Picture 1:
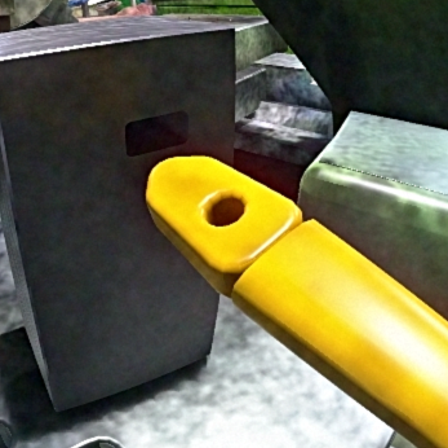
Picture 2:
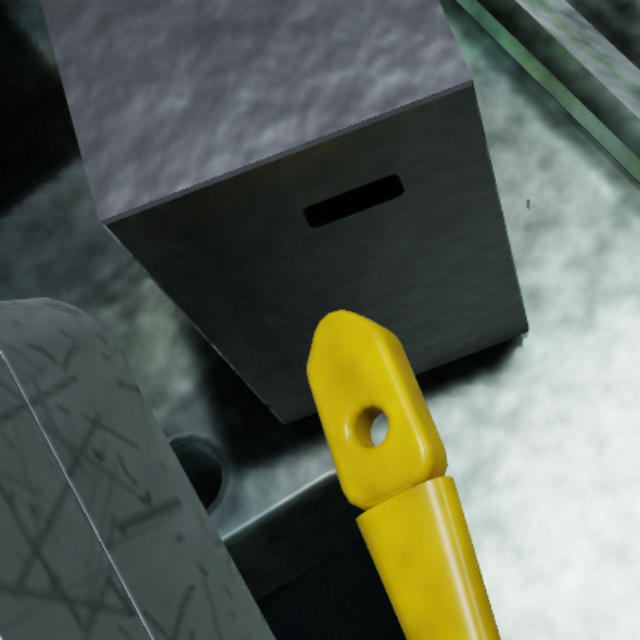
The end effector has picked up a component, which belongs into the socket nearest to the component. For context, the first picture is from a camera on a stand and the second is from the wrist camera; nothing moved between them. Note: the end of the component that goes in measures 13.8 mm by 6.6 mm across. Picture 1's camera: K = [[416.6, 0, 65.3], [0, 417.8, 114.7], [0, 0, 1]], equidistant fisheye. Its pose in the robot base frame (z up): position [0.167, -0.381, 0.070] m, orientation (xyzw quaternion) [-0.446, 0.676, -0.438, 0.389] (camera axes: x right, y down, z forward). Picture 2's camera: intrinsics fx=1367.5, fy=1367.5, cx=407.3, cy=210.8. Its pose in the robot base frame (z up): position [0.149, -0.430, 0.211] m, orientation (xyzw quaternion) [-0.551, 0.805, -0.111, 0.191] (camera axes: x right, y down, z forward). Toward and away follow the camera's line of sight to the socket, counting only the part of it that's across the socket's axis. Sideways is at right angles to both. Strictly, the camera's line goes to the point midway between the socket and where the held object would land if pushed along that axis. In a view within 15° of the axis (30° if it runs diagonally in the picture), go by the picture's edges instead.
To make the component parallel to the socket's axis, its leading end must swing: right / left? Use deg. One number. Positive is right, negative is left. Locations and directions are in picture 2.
1
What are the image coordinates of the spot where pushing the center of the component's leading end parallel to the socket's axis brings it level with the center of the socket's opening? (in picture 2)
(306, 223)
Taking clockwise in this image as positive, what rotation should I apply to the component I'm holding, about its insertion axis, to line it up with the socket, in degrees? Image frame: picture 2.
+19°
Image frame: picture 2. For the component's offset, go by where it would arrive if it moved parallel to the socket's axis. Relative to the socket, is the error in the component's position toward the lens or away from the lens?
Away from the lens
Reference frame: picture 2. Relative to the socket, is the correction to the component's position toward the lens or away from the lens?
Toward the lens
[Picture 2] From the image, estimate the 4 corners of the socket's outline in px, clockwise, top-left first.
(300, 209), (397, 172), (405, 194), (311, 229)
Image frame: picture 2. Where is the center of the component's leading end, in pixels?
(338, 315)
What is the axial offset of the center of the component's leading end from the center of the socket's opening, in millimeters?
15.0 mm
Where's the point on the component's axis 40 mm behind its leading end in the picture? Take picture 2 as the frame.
(438, 595)
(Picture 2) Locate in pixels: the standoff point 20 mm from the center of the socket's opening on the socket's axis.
(399, 326)
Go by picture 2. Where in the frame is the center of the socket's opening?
(354, 201)
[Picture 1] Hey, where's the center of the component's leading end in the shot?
(163, 176)
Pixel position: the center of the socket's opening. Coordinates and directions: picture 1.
(158, 133)
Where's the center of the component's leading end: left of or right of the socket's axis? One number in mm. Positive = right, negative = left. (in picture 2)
-7.3
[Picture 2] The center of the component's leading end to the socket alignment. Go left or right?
right
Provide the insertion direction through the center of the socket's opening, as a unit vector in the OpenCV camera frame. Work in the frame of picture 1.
[-0.30, -0.26, 0.92]
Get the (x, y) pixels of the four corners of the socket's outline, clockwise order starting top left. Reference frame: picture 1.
(124, 123), (187, 109), (188, 142), (126, 158)
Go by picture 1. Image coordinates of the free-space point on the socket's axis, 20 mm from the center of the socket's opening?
(217, 170)
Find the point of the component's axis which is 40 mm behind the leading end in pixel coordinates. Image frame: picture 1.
(357, 325)
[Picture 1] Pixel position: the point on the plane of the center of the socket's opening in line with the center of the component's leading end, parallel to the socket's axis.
(125, 146)
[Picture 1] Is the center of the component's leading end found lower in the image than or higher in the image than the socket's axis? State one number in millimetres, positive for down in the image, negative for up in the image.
5.7
